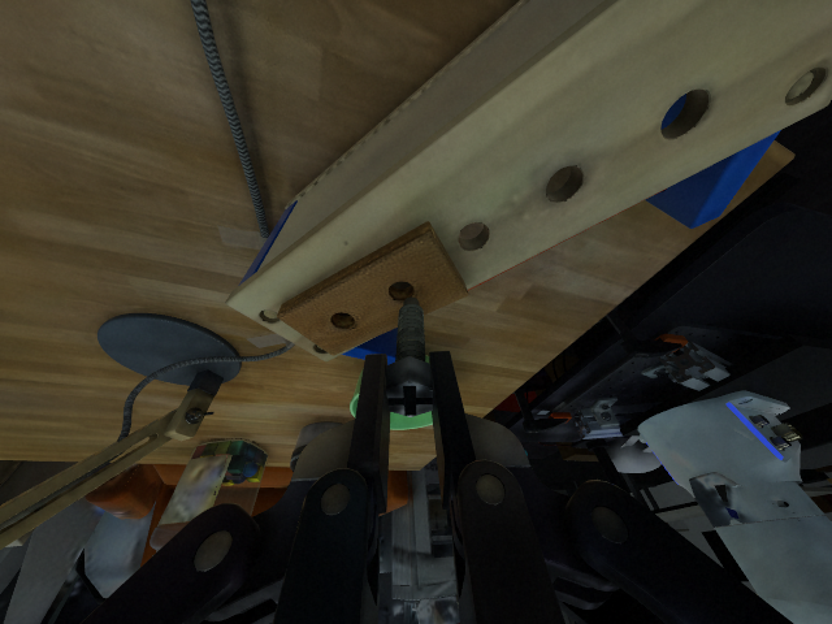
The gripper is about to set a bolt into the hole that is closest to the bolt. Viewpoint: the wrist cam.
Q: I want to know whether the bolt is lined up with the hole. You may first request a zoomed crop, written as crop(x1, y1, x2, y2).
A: crop(350, 260, 490, 400)
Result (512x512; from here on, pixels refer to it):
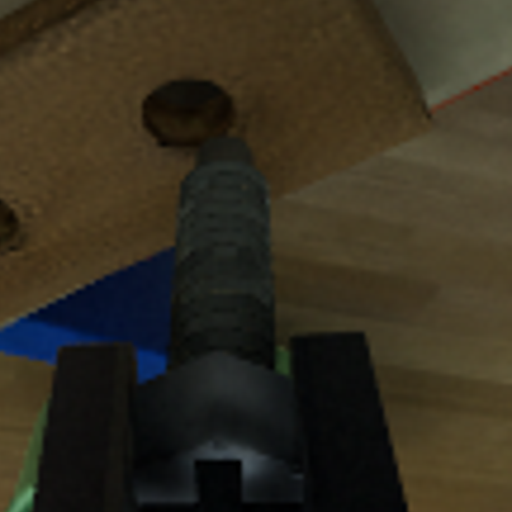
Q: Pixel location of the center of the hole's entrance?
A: (188, 116)
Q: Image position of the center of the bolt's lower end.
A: (224, 156)
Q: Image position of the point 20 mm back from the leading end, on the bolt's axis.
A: (223, 265)
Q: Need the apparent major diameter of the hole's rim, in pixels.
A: 92
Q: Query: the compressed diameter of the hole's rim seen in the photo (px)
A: 69
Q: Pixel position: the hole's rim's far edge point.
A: (191, 150)
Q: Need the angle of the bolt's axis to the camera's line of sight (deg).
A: 37
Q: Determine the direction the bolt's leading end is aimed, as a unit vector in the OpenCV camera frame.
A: [-0.01, -0.63, 0.78]
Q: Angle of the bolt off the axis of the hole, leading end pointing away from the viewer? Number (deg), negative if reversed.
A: 7
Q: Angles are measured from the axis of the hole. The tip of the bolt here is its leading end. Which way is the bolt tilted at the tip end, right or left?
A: Right
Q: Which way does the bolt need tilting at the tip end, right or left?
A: Left
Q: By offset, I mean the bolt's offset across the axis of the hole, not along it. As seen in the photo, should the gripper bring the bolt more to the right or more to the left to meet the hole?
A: It should bring it more to the left.
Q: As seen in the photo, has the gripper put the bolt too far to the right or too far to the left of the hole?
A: It has put it too far to the right.
